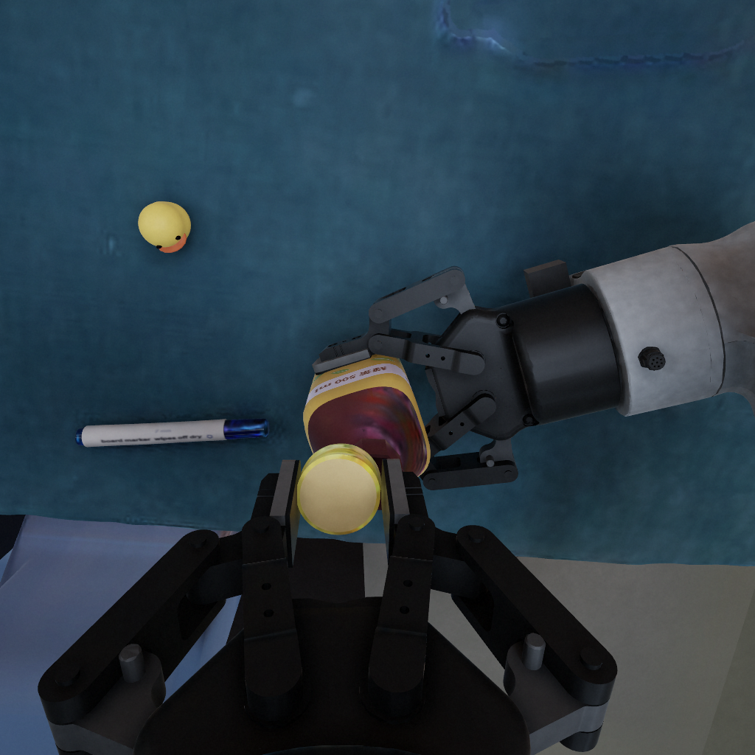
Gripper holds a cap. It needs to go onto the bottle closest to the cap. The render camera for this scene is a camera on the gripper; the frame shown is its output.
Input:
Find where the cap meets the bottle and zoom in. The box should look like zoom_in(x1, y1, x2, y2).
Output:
zoom_in(240, 350, 450, 560)
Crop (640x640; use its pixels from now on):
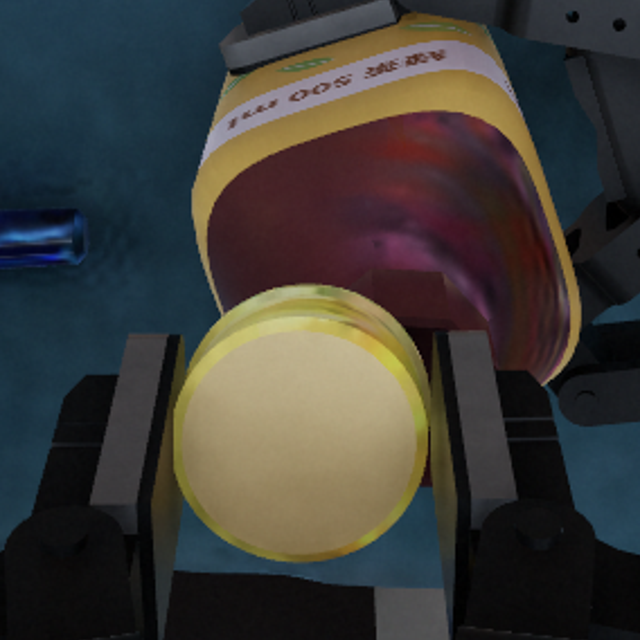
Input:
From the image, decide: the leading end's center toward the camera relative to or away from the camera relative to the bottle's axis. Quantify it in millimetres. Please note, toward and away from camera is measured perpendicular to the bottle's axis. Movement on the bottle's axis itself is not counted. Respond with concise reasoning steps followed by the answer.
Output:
Leading end at (307, 403), bottle at (406, 403)
Gap along the axis ≈ 9.2 mm
Pushed straight on, it lands at (308, 375)
Its miss has a component of 31.2 px toward the camera
Scale that way ≈ 6.57 px/mm
Offset = 31.2 / 6.57 = 4.7 mm
=> toward, 4.7 mm
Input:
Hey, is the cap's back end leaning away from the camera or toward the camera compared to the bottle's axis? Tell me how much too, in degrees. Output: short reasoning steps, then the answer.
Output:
Leading end at (307, 403)
20 mm back along its center line: (303, 438)
If it were straight, that would be at (304, 471)
The difference has a component of 31.7 px toward the camera
At about 7.45 px/mm, that's 31.7 / 7.45 = 4.3 mm
Its back end leans asin(4.3 / 20) = 12° that way, so its leading end points away from the camera
=> toward, 12°
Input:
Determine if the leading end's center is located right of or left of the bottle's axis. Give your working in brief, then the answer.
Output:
Leading end at (307, 403), bottle at (406, 403)
Gap along the axis ≈ 9.2 mm
Pushed straight on, it lands at (308, 375)
Its miss has a component of 97.3 px left
Scale that way ≈ 7.1 px/mm
Offset = 97.3 / 7.1 = 13.7 mm
=> left
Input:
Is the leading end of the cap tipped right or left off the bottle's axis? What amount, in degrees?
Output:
0°
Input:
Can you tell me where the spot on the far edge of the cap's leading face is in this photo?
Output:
(310, 525)
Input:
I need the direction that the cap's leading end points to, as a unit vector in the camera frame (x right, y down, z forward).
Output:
[-0.05, -0.02, 1.00]
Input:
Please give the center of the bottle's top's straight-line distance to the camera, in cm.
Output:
23.8 cm
